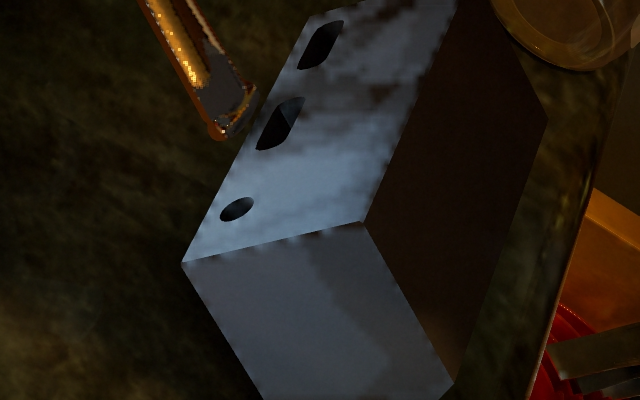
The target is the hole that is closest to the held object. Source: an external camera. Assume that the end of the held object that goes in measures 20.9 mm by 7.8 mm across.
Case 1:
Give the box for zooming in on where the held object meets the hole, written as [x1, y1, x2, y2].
[140, 20, 350, 230]
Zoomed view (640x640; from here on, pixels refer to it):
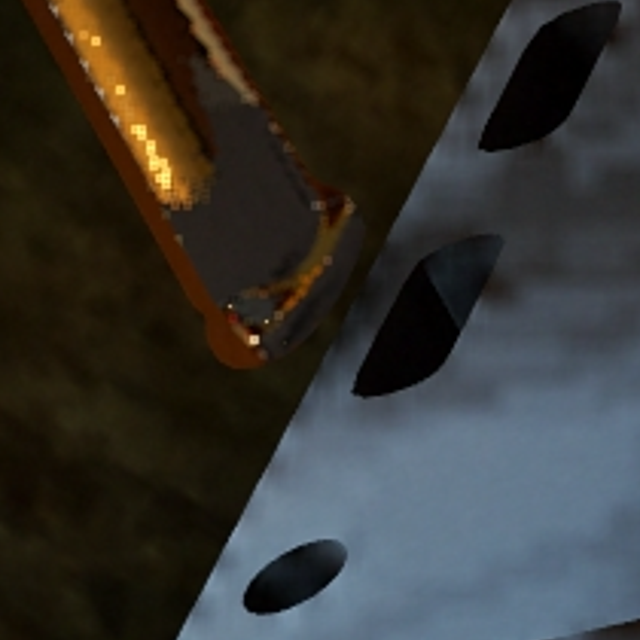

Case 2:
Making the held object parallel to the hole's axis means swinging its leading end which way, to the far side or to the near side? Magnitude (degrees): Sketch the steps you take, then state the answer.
Leading end at [306, 315]
20 mm back along its center line: [194, 120]
If it were straight, that would be at [193, 122]
The difference has a component of 1.2 px to the far side
At about 4.7 px/mm, that's 1.2 / 4.7 = 0.3 mm
Its tail end leans asin(0.3 / 20) = 1° that way, so its leading end points to the near side
=> Far side, 1°

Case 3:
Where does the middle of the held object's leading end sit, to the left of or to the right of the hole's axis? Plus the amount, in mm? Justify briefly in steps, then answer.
Leading end at [306, 315], hole at [428, 314]
Gap along the axis ≈ 1.8 mm
Pushed straight in, it lands at [316, 332]
Its miss has a component of 105.5 px left
Scale that way ≈ 12.12 px/mm
Offset = 105.5 / 12.12 = 8.7 mm
=> Left, 8.7 mm

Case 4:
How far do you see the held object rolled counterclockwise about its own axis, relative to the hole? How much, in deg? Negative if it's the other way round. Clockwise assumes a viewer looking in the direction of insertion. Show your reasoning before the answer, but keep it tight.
Across its leading end, its midline runs from [269, 323] to [343, 306]
Matched to the hole, that would run from [268, 325] to [344, 305]
So it's rolled about 3° clockwise
=> -3

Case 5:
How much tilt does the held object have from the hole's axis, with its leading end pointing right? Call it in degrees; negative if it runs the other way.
0

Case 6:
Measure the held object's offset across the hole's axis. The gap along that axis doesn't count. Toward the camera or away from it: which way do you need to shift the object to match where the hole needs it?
Toward

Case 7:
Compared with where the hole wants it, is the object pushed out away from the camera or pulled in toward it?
Pushed out
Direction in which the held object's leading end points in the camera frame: [0.44, 0.78, 0.44]
